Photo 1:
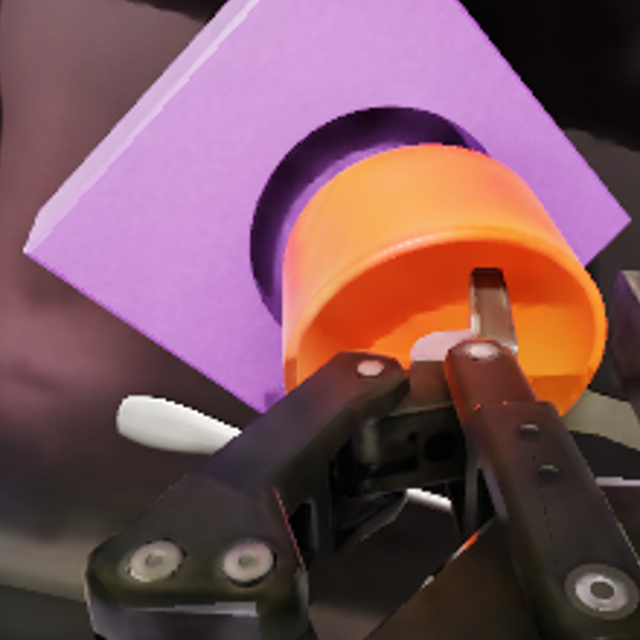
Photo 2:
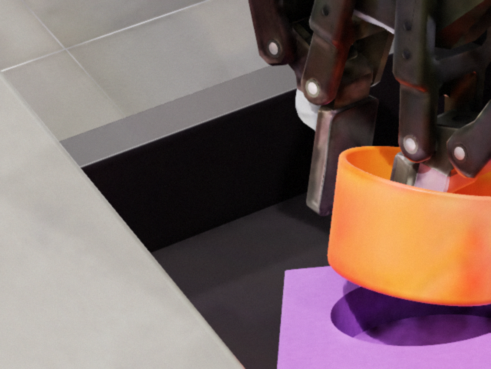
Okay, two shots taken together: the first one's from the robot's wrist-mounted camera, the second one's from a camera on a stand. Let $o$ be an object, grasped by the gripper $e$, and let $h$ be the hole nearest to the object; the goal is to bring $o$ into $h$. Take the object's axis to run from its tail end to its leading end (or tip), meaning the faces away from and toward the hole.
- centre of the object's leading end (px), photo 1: (416, 260)
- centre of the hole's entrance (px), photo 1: (386, 244)
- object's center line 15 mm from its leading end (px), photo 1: (429, 303)
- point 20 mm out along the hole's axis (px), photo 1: (414, 277)
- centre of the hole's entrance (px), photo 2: (428, 306)
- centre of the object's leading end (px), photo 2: (418, 278)
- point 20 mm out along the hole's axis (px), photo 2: (422, 244)
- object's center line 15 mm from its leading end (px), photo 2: (426, 231)
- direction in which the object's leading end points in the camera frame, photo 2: [-0.15, 0.96, 0.23]
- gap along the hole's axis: 7.6 mm
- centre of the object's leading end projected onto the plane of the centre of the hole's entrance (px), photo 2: (420, 301)
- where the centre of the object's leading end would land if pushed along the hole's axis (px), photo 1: (406, 248)
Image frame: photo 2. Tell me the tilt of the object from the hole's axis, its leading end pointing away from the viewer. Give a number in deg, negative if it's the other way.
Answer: -6
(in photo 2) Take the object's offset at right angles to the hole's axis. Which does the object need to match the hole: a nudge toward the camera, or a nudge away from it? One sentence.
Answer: It needs a nudge toward the camera.
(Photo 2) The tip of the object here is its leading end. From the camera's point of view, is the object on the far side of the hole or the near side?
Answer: The far side
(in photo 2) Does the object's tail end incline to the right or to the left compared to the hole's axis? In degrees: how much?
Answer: 15° right
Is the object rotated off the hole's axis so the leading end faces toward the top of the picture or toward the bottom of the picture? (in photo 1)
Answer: up
